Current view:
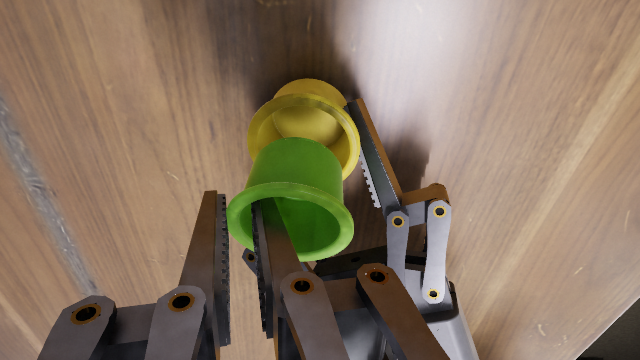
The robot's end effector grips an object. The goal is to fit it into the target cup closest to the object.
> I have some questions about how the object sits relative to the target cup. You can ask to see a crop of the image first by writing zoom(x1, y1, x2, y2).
zoom(240, 80, 420, 260)
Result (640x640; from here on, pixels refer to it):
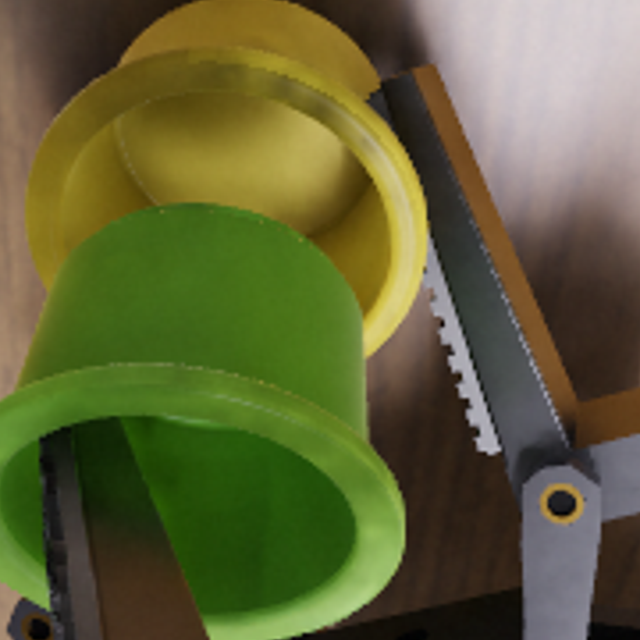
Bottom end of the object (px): [208, 308]
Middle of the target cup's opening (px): [222, 244]
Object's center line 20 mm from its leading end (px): [190, 431]
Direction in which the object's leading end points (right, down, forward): [0.07, -0.75, 0.66]
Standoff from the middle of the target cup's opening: 0.0142 m
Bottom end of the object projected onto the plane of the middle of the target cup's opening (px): [220, 246]
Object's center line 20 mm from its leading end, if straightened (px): [189, 409]
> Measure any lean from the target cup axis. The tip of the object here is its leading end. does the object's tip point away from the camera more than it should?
no
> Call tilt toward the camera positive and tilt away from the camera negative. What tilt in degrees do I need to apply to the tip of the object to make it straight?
-10°
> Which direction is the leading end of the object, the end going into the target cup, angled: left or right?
left
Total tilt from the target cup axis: 11°
